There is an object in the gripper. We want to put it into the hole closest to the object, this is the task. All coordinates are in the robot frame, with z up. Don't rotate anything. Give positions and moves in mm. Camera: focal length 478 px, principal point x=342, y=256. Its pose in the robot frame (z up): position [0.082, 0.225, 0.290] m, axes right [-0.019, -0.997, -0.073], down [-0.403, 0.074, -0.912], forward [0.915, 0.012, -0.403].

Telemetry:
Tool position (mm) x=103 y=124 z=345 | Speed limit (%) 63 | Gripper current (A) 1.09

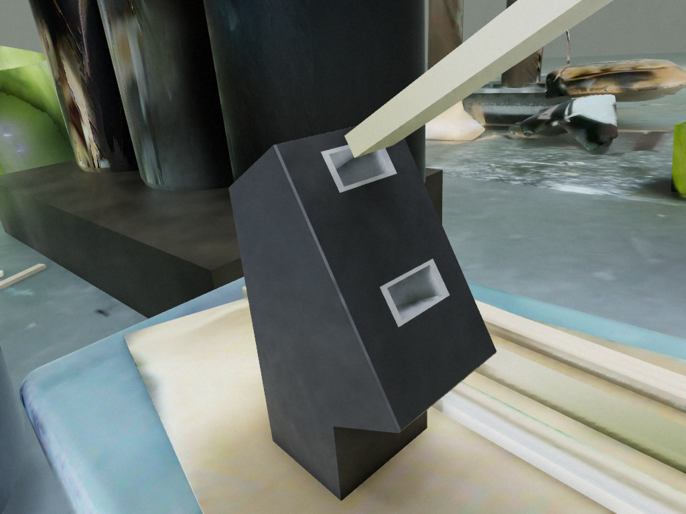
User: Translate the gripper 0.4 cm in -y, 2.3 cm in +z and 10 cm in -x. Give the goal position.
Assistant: x=3 y=120 z=368
